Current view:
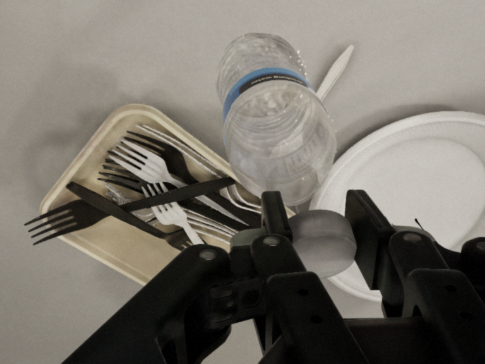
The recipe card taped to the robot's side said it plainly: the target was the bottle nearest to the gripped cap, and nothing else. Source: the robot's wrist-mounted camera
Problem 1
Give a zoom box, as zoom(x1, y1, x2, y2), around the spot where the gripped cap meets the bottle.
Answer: zoom(220, 140, 380, 300)
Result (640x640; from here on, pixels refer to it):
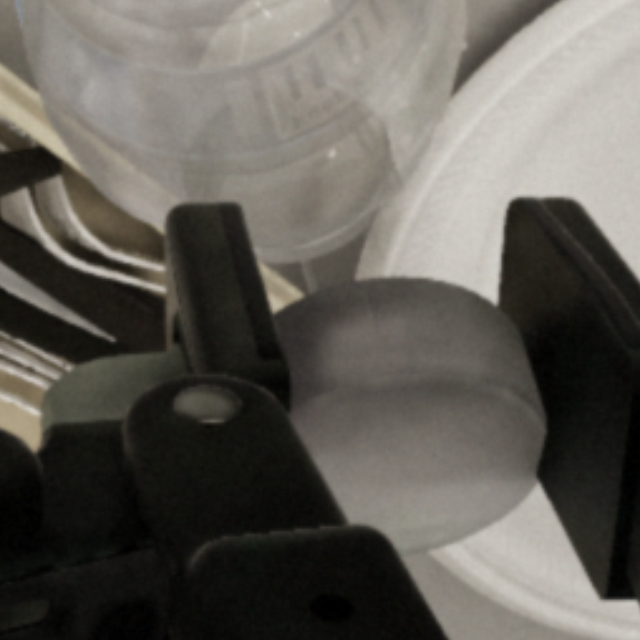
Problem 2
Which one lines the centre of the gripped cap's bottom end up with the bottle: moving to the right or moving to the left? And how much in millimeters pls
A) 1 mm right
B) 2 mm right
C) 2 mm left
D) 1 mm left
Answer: C
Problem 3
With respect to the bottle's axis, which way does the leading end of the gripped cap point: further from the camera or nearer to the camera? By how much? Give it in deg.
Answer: Nearer, 13°
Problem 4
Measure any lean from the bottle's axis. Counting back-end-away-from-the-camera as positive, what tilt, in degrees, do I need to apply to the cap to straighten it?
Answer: -13 degrees
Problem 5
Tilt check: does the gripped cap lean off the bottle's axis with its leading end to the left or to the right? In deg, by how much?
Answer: Right, 4°
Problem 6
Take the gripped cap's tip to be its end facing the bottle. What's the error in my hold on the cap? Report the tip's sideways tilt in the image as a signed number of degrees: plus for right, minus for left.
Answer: 4°
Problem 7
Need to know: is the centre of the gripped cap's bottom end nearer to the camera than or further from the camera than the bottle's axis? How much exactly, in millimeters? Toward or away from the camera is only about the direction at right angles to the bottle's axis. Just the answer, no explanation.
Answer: Nearer, 2 mm
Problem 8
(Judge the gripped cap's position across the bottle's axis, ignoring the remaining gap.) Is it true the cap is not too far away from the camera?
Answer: Yes
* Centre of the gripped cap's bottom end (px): (370, 373)
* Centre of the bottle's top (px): (299, 214)
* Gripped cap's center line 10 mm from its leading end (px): (389, 457)
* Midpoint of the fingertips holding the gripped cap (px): (365, 290)
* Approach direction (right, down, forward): [-0.06, -0.51, 0.86]
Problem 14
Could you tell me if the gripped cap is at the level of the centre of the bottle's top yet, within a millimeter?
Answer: No
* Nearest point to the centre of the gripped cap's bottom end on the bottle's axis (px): (354, 392)
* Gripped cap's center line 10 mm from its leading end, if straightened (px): (392, 439)
